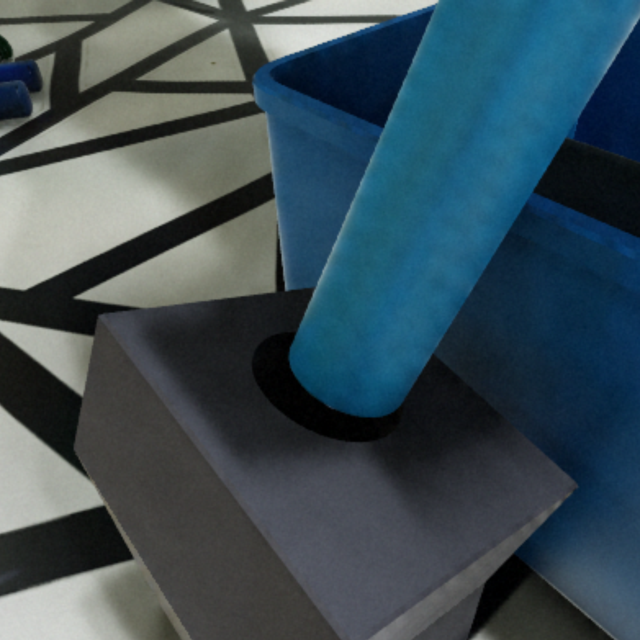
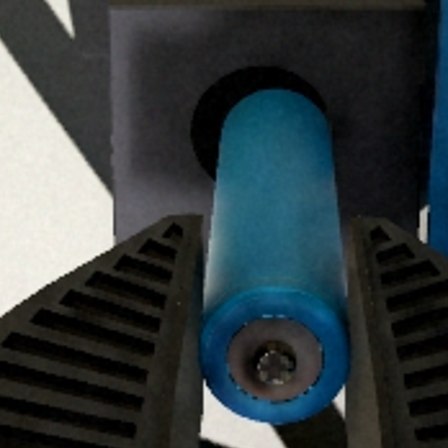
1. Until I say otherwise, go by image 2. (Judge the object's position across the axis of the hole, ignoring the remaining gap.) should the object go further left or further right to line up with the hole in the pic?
further left
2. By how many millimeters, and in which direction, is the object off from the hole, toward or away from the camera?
0.6 mm away from the camera
